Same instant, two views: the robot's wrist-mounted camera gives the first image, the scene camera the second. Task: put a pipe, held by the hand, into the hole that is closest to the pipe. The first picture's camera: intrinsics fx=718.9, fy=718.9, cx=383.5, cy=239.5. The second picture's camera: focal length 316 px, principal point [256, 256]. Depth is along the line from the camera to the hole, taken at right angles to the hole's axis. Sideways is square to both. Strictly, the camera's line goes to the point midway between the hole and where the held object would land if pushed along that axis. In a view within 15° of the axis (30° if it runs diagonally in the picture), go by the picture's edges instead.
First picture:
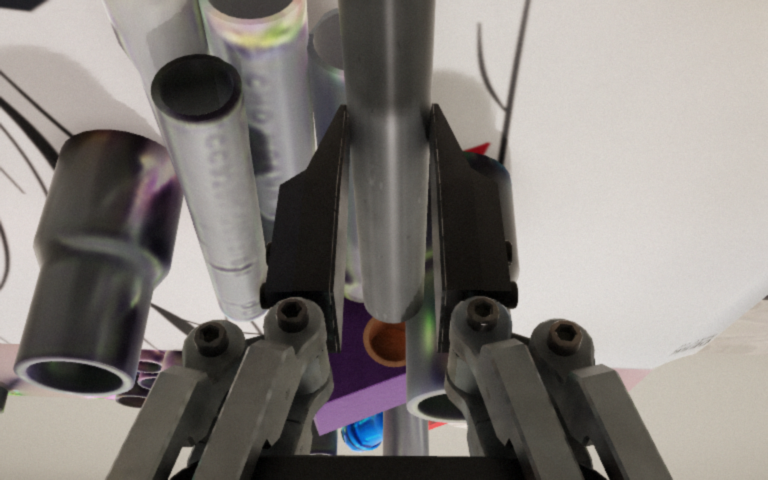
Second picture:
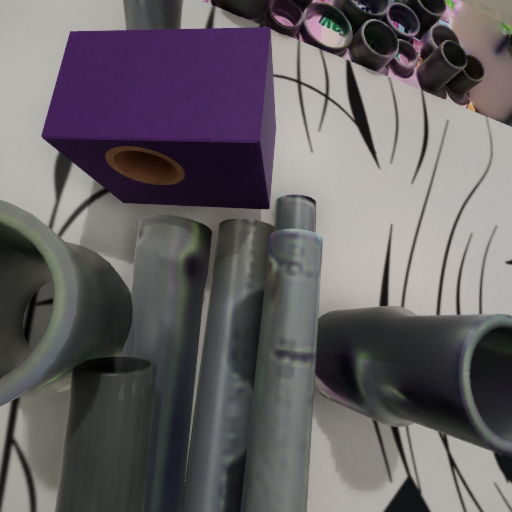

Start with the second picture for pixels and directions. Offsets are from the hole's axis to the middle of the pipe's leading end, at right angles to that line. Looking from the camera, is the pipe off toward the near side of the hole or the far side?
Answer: Near side

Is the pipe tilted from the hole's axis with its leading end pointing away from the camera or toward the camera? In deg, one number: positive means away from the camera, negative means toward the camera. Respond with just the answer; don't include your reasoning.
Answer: -5

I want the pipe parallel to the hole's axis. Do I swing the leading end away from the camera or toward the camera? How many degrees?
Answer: Away, 5°

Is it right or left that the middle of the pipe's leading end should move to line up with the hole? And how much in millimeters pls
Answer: Left, 1.7 mm

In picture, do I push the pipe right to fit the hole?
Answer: No

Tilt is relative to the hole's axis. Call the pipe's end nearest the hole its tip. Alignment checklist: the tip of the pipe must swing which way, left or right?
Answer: right

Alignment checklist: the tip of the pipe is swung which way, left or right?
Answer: left

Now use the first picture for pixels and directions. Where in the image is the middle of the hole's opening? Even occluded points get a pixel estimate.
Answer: [394, 337]

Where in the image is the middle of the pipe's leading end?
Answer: [393, 297]

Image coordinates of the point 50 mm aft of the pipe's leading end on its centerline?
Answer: [391, 196]

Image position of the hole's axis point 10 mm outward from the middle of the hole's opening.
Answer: [395, 327]

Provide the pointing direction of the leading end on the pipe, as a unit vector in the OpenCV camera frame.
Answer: [0.02, 0.60, 0.80]

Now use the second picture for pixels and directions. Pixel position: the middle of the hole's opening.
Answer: [146, 167]

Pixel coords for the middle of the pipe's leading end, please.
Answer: [117, 364]

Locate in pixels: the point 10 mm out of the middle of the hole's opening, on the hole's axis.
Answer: [141, 196]

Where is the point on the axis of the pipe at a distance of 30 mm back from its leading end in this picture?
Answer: [102, 494]

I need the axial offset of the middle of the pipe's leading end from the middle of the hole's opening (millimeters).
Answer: 59.8 mm

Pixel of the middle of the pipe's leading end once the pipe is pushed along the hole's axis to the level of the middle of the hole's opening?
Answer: [155, 151]

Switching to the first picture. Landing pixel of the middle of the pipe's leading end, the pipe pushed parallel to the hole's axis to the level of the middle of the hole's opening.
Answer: [386, 366]

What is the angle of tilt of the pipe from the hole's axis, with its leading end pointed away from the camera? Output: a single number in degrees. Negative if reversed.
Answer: -5

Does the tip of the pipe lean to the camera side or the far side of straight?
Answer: It leans to the camera side, by 5°.

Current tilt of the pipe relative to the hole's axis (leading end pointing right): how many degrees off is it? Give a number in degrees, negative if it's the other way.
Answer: +4
